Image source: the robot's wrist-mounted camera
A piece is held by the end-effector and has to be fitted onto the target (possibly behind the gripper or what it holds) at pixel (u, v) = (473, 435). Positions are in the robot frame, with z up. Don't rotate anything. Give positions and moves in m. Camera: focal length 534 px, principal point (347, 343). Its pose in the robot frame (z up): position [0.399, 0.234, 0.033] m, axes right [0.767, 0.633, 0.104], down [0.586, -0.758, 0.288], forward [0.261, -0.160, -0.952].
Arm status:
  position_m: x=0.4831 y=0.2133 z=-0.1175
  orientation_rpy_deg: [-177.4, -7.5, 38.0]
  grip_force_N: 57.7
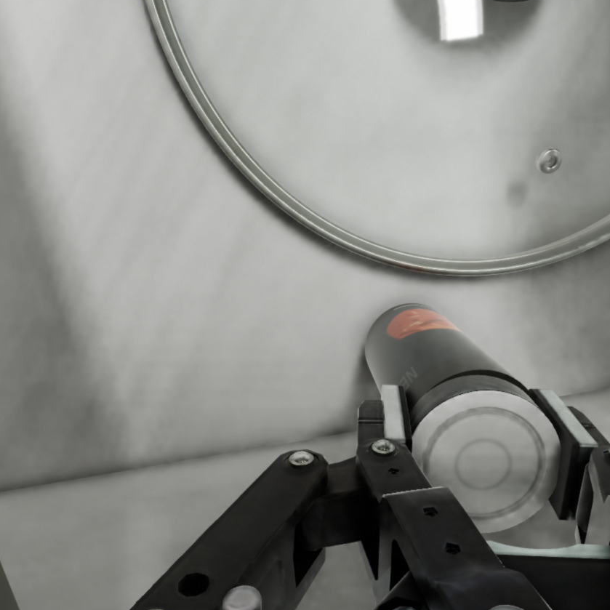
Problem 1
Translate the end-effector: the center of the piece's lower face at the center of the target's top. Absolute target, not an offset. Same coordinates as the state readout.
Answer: x=0.4842 y=0.2146 z=-0.1217
